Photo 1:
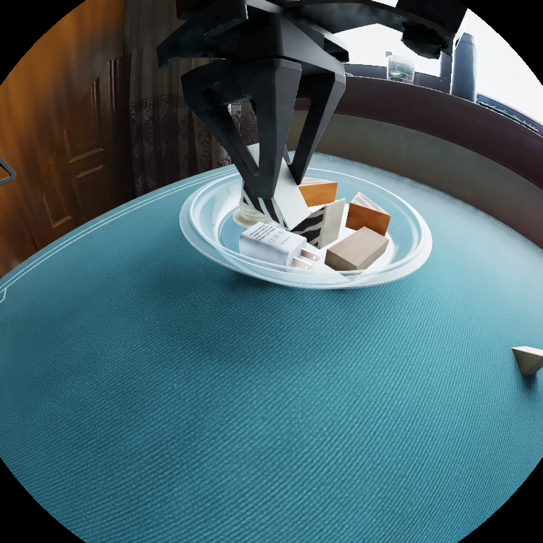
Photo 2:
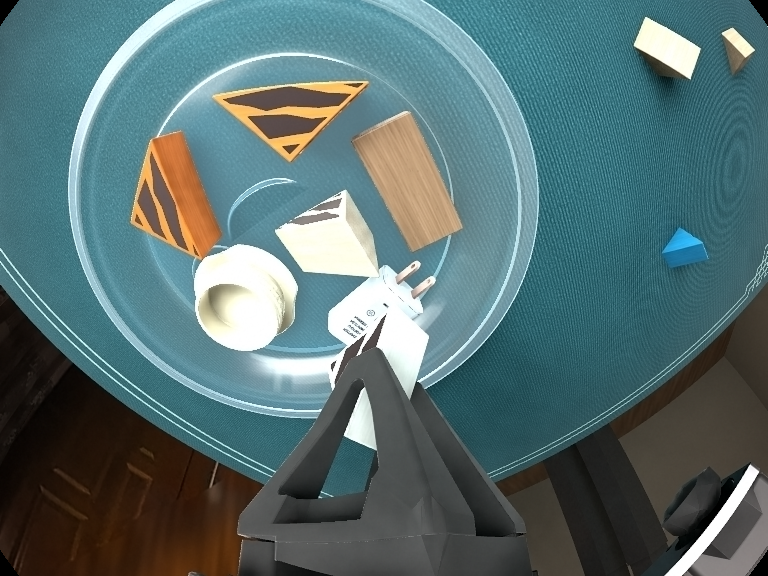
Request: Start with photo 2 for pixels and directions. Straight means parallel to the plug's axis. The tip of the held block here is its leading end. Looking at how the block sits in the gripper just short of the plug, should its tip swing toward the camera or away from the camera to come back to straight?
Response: Its tip should swing 5.2° toward the camera.
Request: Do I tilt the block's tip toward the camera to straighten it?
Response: Yes.
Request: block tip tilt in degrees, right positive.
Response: -12.0
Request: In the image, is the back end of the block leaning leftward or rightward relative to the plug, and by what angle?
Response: Rightward, 12.0°
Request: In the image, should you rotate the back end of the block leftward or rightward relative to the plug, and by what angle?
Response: Leftward, 12.0°
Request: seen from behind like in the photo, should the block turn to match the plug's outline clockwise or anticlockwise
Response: anticlockwise
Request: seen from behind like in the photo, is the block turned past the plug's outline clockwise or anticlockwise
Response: clockwise
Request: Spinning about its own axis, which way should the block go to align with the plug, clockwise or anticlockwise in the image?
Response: It should go anticlockwise.
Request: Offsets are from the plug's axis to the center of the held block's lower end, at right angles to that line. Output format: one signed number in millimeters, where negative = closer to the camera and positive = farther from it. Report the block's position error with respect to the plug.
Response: -1.8
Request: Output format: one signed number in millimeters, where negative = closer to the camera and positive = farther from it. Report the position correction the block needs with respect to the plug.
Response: 1.8
